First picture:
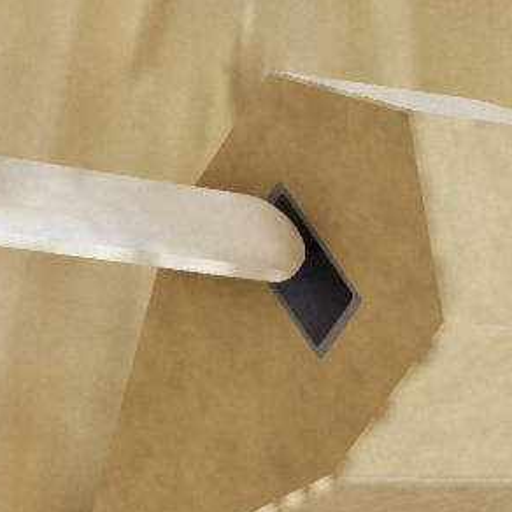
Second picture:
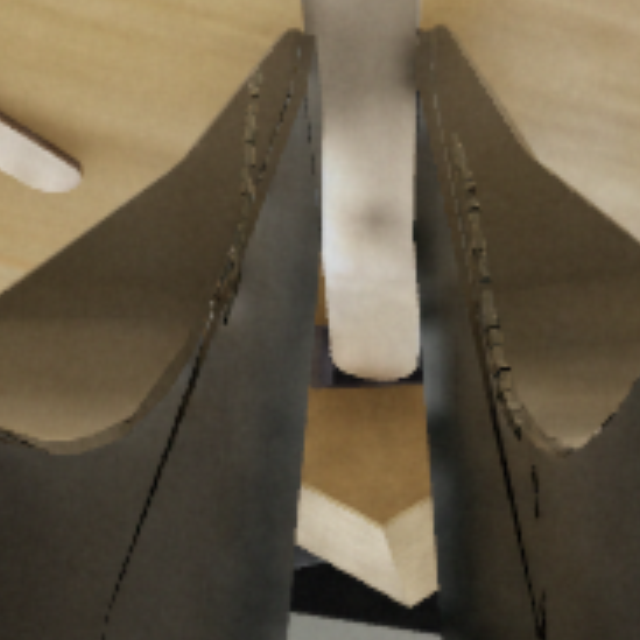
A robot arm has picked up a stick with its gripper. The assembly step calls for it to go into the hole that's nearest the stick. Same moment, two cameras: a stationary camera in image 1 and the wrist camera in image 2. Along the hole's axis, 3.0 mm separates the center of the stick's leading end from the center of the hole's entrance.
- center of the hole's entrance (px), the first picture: [299, 269]
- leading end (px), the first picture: [297, 243]
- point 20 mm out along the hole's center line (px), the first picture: [143, 257]
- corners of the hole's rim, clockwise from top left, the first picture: [282, 191], [354, 296], [317, 349], [246, 243]
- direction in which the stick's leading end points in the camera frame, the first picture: [0.77, 0.12, 0.62]
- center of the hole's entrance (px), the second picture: [382, 354]
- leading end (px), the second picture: [375, 372]
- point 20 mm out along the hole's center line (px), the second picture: [361, 279]
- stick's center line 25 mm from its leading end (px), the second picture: [371, 271]
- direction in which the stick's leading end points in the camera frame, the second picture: [0.01, 0.60, 0.80]
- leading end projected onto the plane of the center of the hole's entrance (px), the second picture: [378, 383]
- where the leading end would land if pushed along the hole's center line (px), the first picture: [320, 245]
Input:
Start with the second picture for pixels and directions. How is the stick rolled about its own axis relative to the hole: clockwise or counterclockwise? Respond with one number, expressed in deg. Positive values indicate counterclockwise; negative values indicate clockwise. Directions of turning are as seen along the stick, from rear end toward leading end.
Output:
-6
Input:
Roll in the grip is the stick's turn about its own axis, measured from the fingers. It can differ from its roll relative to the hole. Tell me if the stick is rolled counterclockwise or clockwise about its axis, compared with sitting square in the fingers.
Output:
clockwise
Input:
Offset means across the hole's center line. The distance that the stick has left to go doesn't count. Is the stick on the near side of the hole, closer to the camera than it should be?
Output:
Yes
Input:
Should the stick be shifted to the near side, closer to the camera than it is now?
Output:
No
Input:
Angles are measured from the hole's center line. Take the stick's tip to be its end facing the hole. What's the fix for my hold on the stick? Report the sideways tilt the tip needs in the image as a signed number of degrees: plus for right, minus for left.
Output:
6°
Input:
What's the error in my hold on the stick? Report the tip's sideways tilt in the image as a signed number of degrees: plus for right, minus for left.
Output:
-6°
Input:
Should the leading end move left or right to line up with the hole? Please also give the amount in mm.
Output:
1.4 mm right
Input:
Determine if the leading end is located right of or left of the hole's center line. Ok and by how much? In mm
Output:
1.4 mm left
